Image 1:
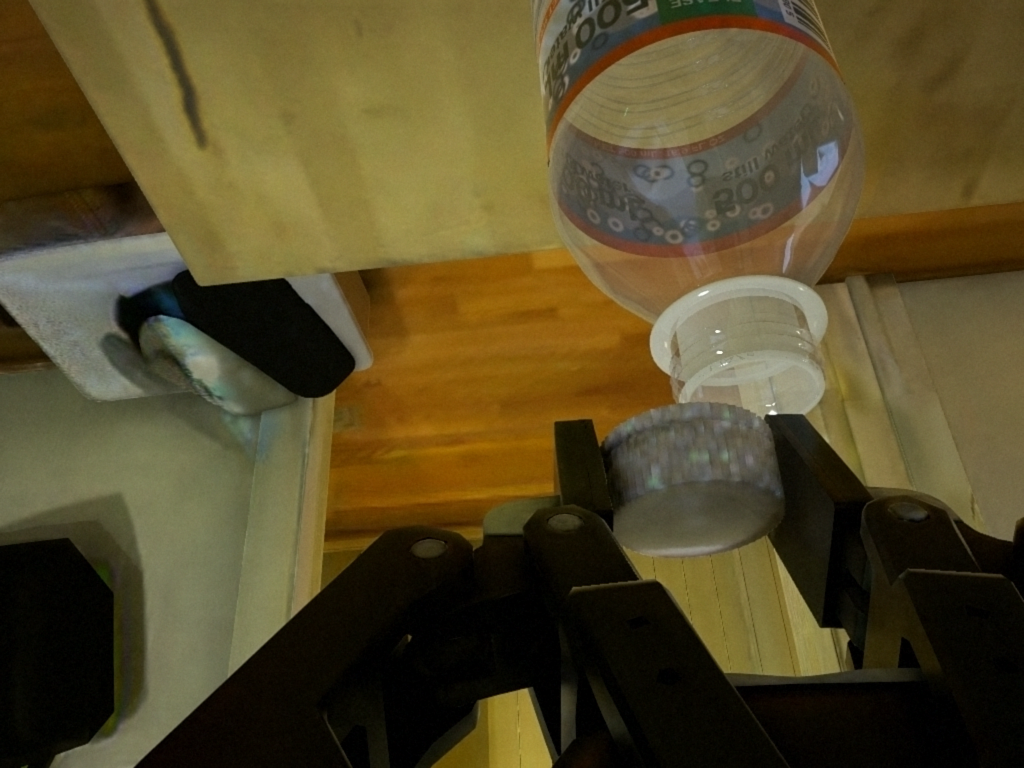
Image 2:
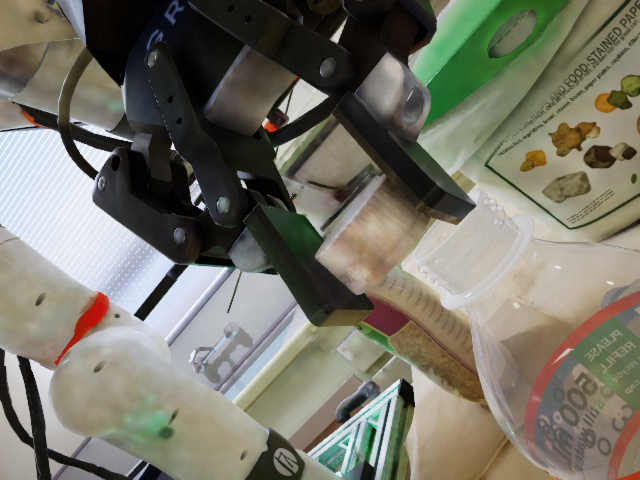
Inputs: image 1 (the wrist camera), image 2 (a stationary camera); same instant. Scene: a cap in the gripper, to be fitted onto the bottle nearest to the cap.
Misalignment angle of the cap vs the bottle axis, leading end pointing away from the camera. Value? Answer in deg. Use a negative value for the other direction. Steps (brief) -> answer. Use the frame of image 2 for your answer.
Leading end at (394, 250)
10 mm back along its center line: (364, 224)
If it were straight, that would be at (364, 225)
The difference has a component of 0.0 px away from the camera
At about 0.52 px/mm, that's 0.0 / 0.52 = 0.0 mm
Its tail end leans asin(0.0 / 10) = 0° that way
Final answer: 0

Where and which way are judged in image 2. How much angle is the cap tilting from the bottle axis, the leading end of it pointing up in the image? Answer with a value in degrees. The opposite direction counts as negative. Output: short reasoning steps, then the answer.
Leading end at (394, 250)
10 mm back along its center line: (364, 224)
If it were straight, that would be at (364, 225)
The difference has a component of 0.0 px up in the image
At about 3.91 px/mm, that's 0.0 / 3.91 = 0.0 mm
Its tail end leans asin(0.0 / 10) = 0° that way
Final answer: 0
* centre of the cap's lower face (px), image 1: (683, 447)
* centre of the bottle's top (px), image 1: (752, 398)
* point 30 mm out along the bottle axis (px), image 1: (787, 558)
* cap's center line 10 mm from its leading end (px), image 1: (692, 498)
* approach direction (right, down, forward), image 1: [-0.04, -0.82, 0.57]
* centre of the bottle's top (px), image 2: (444, 226)
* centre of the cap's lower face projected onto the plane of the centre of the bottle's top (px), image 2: (412, 265)
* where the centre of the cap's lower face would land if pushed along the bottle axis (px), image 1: (678, 418)

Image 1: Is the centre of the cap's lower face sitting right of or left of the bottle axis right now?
left

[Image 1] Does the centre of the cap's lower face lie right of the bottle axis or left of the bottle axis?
left
